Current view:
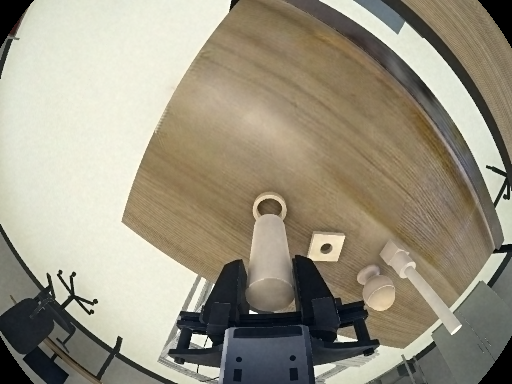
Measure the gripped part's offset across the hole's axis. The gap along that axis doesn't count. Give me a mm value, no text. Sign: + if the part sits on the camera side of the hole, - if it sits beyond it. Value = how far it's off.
4.0
